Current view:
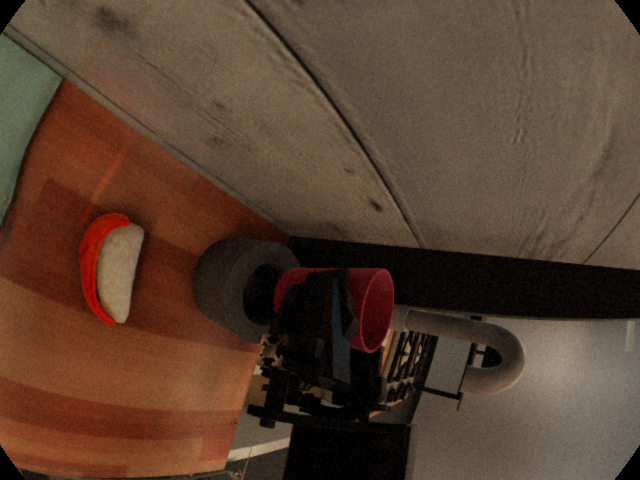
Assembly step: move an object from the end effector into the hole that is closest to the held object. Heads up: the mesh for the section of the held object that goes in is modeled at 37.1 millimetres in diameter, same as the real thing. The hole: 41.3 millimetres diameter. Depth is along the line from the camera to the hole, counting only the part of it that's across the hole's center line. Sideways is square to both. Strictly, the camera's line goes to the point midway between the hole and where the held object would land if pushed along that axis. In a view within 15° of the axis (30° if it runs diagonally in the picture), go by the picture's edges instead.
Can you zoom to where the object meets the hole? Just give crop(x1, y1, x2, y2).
crop(170, 160, 420, 410)
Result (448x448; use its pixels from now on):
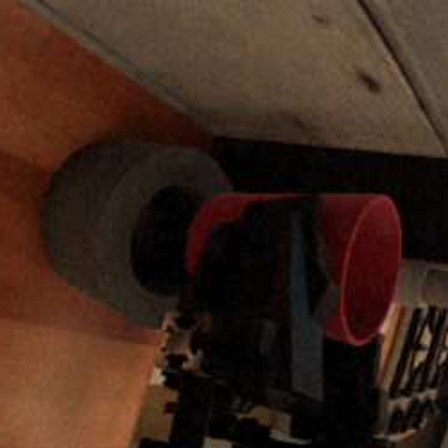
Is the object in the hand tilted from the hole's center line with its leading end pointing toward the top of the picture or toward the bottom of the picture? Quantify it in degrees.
4° down
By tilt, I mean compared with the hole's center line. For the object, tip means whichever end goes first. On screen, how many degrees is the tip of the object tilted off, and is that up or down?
4°, down
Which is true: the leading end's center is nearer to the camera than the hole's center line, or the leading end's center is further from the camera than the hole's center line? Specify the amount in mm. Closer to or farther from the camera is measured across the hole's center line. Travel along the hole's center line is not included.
1 mm further
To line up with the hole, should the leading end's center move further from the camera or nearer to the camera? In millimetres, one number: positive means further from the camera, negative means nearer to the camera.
-1
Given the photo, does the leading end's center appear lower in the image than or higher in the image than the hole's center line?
higher
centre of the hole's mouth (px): [177, 241]
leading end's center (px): [220, 243]
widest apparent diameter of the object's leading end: 102 px
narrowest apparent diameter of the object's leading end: 66 px
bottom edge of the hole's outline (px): [160, 296]
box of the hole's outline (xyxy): [130, 183, 217, 297]
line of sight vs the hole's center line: 44°
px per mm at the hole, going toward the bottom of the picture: 2.8
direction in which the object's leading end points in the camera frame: [-0.82, -0.02, 0.58]
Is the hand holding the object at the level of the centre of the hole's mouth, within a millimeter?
no
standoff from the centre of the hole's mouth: 18 mm
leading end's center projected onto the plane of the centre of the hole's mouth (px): [182, 232]
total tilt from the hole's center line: 4°
